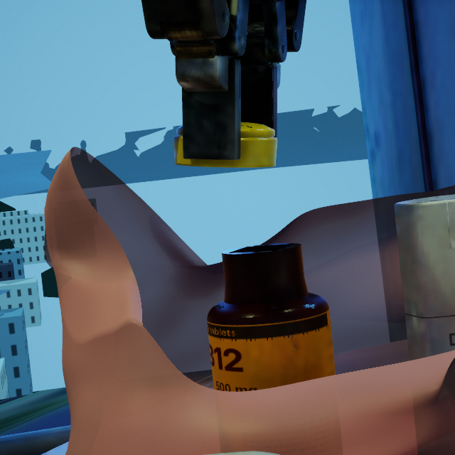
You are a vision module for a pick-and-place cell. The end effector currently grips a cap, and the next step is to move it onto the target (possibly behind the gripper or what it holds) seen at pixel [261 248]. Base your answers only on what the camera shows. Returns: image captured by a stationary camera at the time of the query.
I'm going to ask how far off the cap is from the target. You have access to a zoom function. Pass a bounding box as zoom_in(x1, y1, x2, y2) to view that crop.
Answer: zoom_in(120, 60, 380, 320)
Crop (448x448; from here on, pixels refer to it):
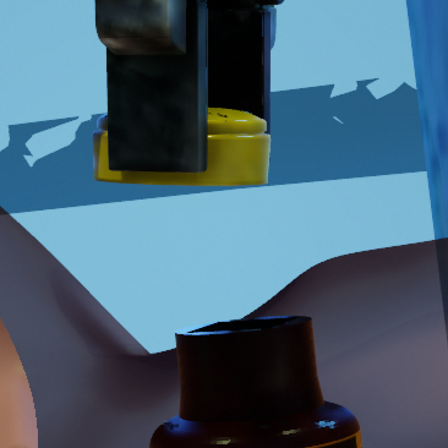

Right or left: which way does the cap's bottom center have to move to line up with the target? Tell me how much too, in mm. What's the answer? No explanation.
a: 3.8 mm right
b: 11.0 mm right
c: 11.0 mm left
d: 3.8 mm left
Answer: b

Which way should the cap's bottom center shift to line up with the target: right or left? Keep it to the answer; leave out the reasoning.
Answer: Right

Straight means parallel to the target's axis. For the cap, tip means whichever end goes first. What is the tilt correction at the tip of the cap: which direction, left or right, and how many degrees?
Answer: Right, 7°

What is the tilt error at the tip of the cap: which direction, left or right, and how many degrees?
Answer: Left, 7°

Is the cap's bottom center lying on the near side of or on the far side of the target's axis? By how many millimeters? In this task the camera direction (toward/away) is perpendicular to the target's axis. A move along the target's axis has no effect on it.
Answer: Can't tell exactly from this view: probably between 1.0 mm to the near side and 12.0 mm to the far side. A closer look or another angle would help.

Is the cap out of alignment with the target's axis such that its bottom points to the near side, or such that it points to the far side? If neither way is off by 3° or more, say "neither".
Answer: neither

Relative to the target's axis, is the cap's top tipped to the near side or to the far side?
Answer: Near side
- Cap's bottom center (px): (180,181)
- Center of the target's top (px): (243,324)
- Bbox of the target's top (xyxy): [174, 315, 311, 334]
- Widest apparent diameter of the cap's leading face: 174 px
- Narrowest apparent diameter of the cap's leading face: 8 px
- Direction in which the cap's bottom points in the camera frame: [-0.02, 0.99, 0.11]
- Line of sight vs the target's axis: 84°
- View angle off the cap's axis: 87°
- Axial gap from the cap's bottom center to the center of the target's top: 34.2 mm
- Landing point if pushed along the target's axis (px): (195,327)
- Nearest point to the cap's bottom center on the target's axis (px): (228,176)
